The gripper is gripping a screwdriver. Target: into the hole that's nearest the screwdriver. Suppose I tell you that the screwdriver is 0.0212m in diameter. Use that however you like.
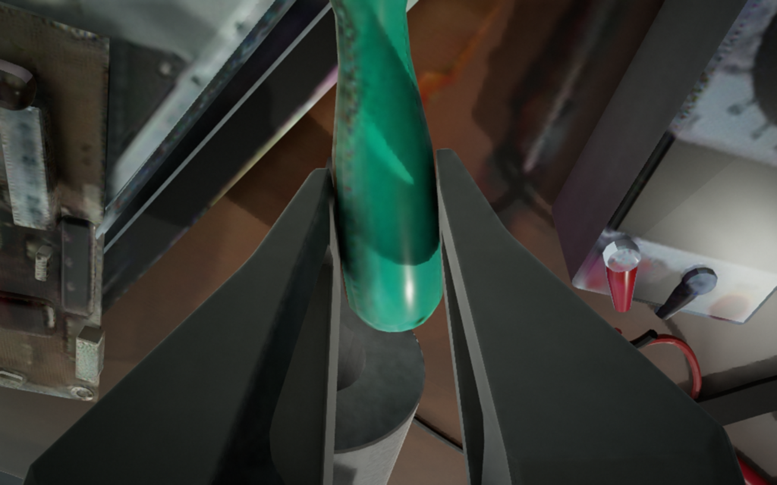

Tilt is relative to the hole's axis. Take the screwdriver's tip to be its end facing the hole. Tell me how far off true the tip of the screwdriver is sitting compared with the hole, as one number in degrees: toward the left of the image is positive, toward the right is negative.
-16°
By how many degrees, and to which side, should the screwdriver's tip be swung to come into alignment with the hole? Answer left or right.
16 degrees, left
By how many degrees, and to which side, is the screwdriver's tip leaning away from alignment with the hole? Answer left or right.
16 degrees, right
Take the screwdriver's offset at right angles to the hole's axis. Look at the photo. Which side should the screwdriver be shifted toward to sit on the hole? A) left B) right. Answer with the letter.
A
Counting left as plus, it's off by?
-14.7 mm
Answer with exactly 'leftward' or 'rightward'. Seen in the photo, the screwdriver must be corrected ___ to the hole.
leftward
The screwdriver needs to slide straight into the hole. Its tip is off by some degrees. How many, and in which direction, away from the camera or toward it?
2 degrees, toward the camera.
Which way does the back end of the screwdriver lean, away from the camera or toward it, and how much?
Away from the camera, 2 degrees.
